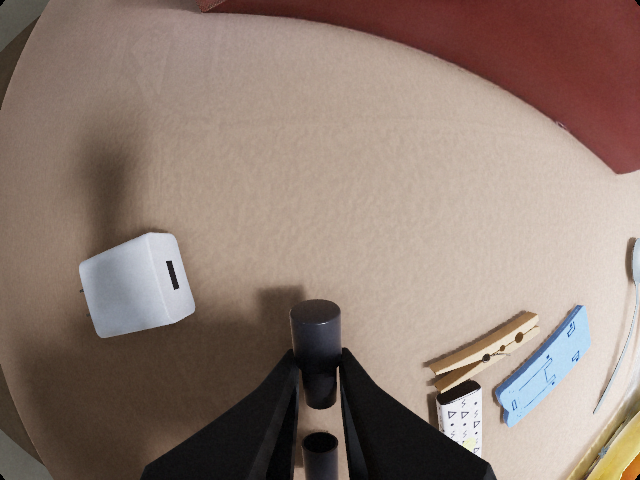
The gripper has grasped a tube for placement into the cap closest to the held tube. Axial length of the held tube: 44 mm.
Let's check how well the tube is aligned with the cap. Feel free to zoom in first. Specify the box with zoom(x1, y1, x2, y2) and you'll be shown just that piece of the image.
zoom(190, 210, 460, 480)
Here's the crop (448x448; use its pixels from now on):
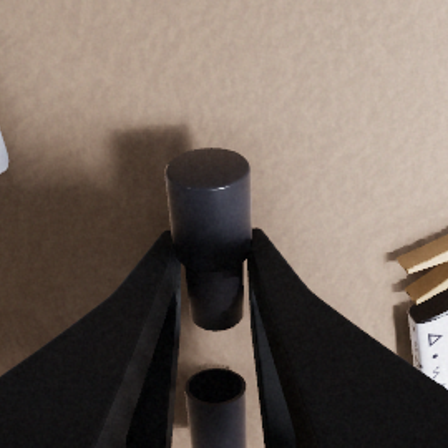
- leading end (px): (216, 311)
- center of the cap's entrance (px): (215, 385)
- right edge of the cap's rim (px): (242, 384)
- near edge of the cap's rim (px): (216, 403)
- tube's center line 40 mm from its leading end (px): (208, 180)
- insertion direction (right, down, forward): [0.04, 1.00, -0.01]
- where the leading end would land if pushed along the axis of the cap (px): (221, 395)

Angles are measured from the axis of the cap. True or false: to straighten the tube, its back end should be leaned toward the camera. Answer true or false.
false

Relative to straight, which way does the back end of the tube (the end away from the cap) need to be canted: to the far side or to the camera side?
Far side

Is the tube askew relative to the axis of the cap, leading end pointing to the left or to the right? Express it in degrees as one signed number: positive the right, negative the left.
1

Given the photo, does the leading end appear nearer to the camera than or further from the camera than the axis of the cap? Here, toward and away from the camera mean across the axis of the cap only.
nearer

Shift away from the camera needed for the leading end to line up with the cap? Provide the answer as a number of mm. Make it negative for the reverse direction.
5
